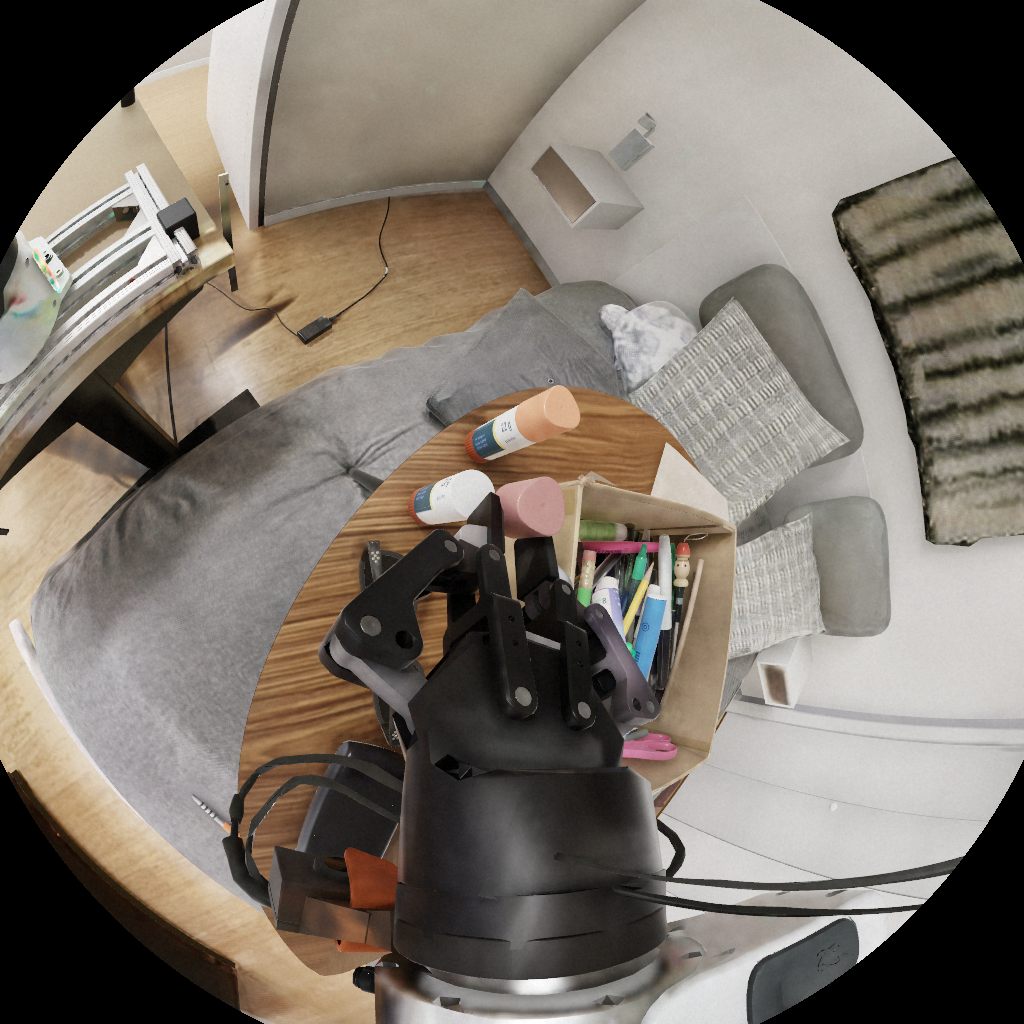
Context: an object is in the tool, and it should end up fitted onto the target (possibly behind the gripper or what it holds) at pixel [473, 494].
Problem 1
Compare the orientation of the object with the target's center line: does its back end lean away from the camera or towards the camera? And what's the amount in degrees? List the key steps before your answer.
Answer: If it were straight, the object would be seen about 32° from end-on
It's seen about 32° from end-on
Its back end leans 32 - 32 = 0°
Final answer: 0°
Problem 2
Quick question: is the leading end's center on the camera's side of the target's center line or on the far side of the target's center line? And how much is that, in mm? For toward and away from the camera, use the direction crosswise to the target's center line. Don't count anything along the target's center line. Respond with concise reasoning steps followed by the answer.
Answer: Leading end at (515, 510), target at (473, 494)
Gap along the axis ≈ 25.0 mm
Pushed straight on, it lands at (490, 514)
Its miss has a component of 13.2 px away from the camera
Scale that way ≈ 1.63 px/mm
Offset = 13.2 / 1.63 = 8.1 mm
Final answer: 8.1 mm to the far side
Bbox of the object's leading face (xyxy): [490, 483, 537, 538]
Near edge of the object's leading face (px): (491, 515)
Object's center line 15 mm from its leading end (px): (532, 508)
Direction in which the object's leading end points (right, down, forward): [-0.52, 0.08, 0.85]
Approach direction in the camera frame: [-0.53, 0.07, 0.85]
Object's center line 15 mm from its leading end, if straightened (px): (532, 508)
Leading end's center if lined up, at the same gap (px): (496, 488)
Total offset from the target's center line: 14.9 mm
